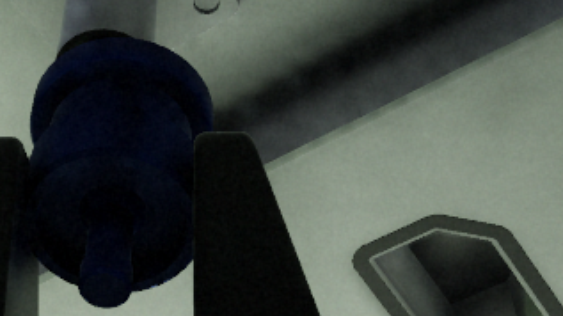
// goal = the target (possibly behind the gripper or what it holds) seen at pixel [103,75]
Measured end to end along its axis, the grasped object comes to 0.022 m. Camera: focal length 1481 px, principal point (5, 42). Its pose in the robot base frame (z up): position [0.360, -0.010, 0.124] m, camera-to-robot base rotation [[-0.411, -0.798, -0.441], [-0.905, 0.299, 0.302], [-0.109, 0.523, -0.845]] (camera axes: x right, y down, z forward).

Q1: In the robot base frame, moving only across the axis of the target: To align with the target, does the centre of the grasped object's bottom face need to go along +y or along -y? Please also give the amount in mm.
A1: +y, 1.7 mm
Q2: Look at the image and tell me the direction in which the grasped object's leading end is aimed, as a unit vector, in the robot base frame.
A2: [-0.01, -0.01, -1.00]
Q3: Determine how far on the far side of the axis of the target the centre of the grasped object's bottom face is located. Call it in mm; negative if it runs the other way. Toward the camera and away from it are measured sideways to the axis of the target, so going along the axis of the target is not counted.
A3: -0.2
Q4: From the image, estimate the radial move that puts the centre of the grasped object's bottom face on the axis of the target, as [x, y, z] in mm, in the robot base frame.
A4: [0.6, 1.7, 0.0]
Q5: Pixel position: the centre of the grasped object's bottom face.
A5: (122, 111)
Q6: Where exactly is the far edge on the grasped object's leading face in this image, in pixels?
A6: (116, 183)
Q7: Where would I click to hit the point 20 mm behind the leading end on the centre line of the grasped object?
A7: (106, 273)
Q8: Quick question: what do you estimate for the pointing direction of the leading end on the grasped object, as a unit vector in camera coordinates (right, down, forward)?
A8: [0.12, -0.52, 0.85]
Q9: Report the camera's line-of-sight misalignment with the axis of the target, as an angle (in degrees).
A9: 33 degrees
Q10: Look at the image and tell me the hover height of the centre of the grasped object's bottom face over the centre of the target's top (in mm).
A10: 5.2 mm
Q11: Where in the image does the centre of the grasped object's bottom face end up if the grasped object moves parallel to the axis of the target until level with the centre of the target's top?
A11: (125, 75)
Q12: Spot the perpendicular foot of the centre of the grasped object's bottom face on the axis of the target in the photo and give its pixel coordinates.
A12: (100, 111)
